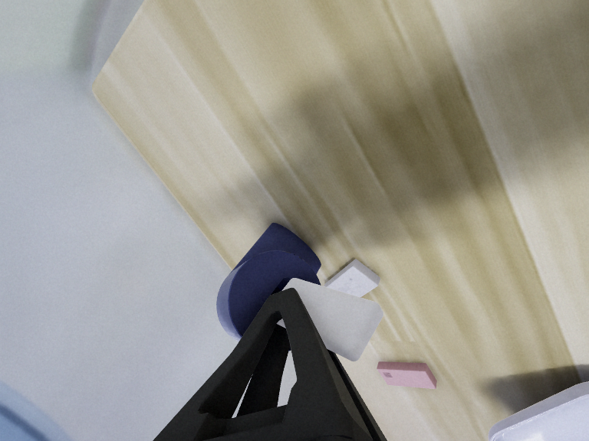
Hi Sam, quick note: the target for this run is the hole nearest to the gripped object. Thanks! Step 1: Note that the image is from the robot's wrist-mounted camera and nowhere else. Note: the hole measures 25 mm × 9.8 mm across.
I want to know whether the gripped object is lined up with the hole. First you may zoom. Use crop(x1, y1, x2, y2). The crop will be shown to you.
crop(210, 200, 410, 400)
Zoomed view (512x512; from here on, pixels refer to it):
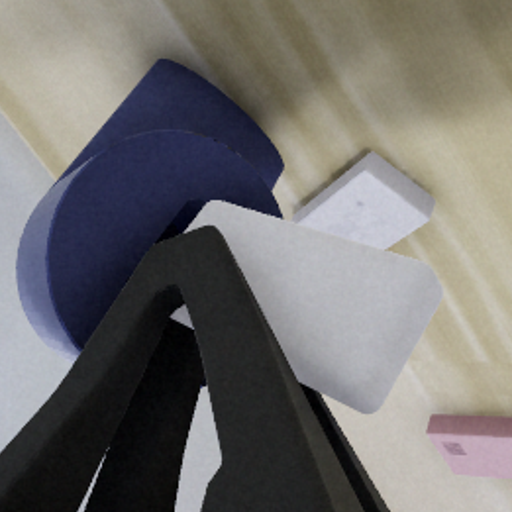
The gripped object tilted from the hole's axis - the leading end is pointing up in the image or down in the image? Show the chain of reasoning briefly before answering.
Leading end at x=183, y=252
50 mm back along its center line: x=393, y=334
If it were straight, that would be at x=294, y=234
The difference has a component of 120.6 px down in the image
At about 7.19 px/mm, that's 120.6 / 7.19 = 16.8 mm
Its tail end leans asin(16.8 / 50) = 20° that way, so its leading end points up in the image
Answer: Up
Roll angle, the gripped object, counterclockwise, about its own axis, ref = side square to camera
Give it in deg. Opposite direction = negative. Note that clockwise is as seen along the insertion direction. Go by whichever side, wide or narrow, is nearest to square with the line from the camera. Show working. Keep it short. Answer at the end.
Across its leading end, its midline runs from x=146, y=300 to x=218, y=207
Square to the camera, that would run from x=161, y=310 to x=204, y=196
So it's rolled about 23° clockwise
Answer: -23
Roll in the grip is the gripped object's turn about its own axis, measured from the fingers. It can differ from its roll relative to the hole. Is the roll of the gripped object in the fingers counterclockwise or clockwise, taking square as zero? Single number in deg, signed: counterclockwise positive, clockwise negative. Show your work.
Across its leading end, its midline runs from x=146, y=300 to x=218, y=207
Square in the fingers, that would run from x=146, y=301 to x=217, y=206
So it's rolled about 1° clockwise
Answer: -1
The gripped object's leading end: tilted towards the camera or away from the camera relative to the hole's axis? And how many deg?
20° towards
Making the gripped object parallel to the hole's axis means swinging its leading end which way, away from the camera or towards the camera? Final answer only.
Away
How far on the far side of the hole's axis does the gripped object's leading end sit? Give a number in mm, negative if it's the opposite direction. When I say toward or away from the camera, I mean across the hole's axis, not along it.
-0.3
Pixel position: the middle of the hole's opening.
x=175, y=255
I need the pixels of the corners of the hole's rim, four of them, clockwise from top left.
x=194, y=192, x=228, y=223, x=155, y=321, x=118, y=289
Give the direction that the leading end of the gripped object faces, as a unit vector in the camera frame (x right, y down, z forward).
[-0.66, -0.06, 0.75]
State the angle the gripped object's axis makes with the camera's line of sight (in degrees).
42
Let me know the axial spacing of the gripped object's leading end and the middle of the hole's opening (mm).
6.3
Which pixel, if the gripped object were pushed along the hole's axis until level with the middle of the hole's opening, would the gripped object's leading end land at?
x=173, y=253
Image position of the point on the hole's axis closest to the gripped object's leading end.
x=185, y=253
